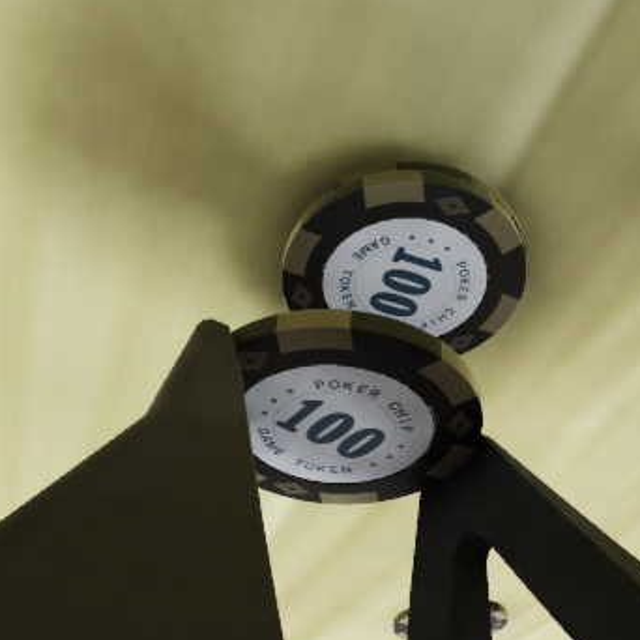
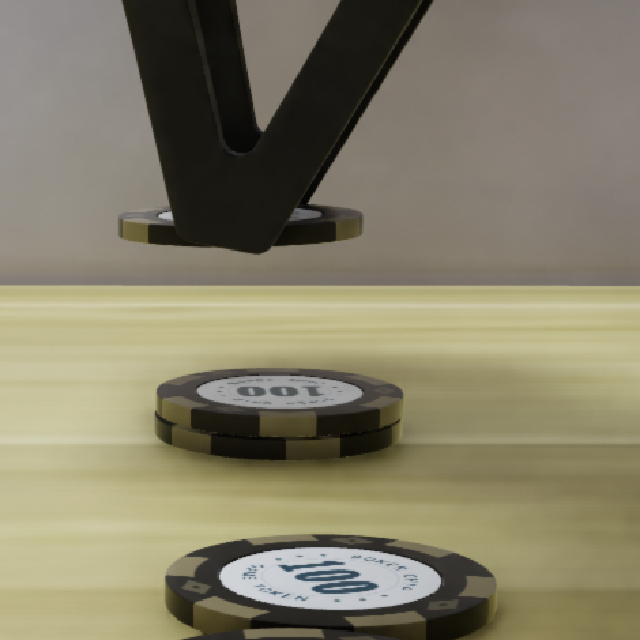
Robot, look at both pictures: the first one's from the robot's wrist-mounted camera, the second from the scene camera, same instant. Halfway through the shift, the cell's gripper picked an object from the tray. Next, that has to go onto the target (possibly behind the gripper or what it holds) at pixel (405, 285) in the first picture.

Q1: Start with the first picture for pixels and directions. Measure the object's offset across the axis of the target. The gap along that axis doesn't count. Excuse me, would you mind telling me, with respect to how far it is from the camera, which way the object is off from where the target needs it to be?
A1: Too far from the camera
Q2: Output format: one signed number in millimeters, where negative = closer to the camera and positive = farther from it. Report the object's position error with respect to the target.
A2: 1.8
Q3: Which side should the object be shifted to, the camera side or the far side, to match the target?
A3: The camera side, 1.8 mm.
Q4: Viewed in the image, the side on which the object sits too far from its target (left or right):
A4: Left
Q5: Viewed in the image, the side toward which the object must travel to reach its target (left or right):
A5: Right
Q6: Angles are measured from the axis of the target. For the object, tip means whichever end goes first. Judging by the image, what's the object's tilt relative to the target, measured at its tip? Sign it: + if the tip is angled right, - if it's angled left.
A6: 2°
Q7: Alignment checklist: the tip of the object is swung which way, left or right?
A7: right
